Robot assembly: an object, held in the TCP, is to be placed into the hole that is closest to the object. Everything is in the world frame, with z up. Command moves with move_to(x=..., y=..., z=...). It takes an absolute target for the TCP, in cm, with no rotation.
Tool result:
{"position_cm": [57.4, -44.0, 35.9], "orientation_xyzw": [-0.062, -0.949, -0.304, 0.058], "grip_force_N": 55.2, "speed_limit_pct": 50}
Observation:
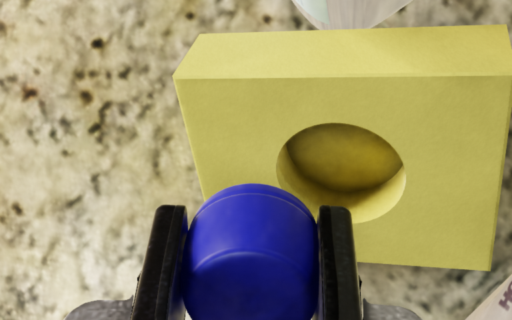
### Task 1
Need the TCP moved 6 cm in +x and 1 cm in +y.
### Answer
move_to(x=63.4, y=-43.0, z=35.9)
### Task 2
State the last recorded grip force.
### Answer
55.2 N
